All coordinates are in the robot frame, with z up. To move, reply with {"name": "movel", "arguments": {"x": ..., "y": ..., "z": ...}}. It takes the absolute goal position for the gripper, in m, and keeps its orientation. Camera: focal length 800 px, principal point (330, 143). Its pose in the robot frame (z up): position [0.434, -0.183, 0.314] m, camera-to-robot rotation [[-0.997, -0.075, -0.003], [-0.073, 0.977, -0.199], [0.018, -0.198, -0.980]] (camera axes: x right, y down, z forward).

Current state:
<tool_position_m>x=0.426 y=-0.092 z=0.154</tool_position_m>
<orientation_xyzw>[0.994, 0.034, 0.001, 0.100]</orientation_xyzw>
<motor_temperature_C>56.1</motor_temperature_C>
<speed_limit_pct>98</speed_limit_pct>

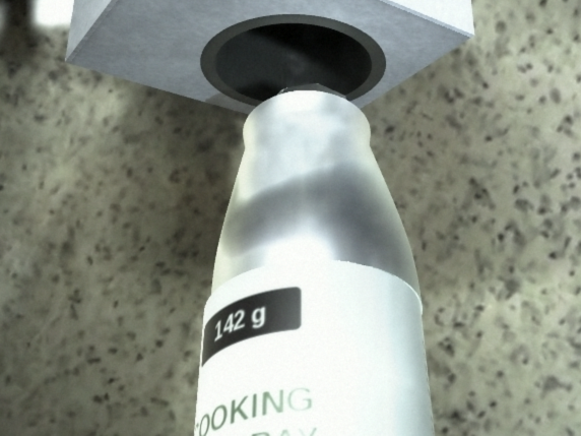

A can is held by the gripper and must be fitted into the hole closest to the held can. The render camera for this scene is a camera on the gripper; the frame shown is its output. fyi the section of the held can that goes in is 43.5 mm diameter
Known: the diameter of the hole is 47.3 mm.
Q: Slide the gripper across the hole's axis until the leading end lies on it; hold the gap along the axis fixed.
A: {"name": "movel", "arguments": {"x": 0.431, "y": -0.093, "z": 0.161}}

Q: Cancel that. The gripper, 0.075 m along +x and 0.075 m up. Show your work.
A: Now at x=0.426 y=-0.092 z=0.154
Move by x=0.075 y=0.000 z=0.075
x: 0.426 + 0.075 = 0.501
y: -0.092 + 0.000 = -0.092
z: 0.154 + 0.075 = 0.229
So: {"name": "movel", "arguments": {"x": 0.501, "y": -0.092, "z": 0.229}}
